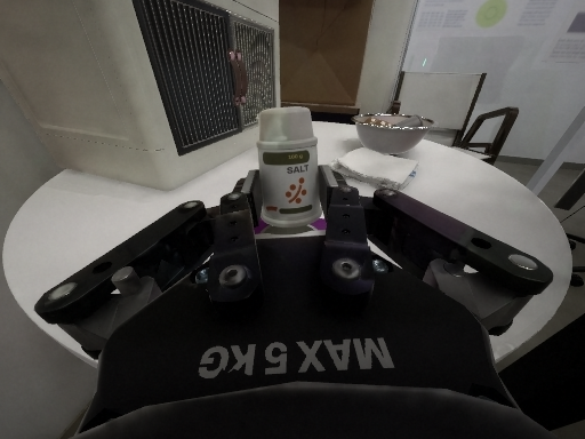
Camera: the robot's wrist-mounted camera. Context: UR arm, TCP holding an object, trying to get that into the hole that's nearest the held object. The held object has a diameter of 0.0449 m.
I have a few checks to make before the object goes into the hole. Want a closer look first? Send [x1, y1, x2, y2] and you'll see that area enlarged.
[150, 40, 440, 330]
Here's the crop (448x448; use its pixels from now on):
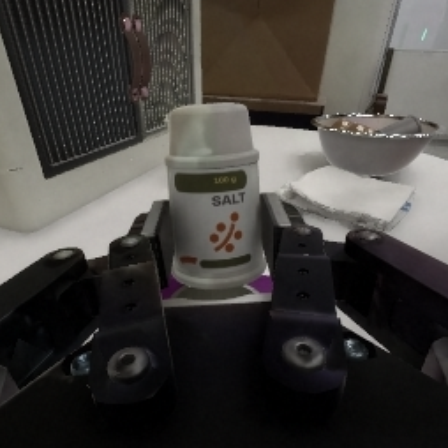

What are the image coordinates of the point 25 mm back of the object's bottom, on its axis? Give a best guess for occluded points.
(215,216)

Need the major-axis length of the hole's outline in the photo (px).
93 px

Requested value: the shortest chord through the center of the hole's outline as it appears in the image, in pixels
61 px

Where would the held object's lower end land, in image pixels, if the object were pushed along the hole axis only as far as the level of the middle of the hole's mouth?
(217,313)

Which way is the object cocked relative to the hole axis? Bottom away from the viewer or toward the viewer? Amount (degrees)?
Toward, 8.7°

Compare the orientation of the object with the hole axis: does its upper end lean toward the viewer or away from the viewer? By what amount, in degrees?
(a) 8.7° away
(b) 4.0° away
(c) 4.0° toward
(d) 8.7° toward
a

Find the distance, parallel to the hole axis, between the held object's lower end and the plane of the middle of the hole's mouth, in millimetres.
28.6 mm

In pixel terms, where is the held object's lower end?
(218,268)

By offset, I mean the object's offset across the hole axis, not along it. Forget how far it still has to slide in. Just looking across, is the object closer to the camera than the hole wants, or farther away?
closer

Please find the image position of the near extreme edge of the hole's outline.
(216,342)

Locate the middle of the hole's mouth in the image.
(217,308)

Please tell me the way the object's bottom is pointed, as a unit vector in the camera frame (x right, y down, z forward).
[0.05, 0.89, 0.44]

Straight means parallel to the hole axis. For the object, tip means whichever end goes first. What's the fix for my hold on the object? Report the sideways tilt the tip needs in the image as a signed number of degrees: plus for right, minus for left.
-4.3°

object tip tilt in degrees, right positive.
4.3

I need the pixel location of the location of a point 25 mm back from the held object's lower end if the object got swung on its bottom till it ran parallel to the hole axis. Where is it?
(219,219)

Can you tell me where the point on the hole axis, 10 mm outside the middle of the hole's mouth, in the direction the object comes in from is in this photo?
(217,293)
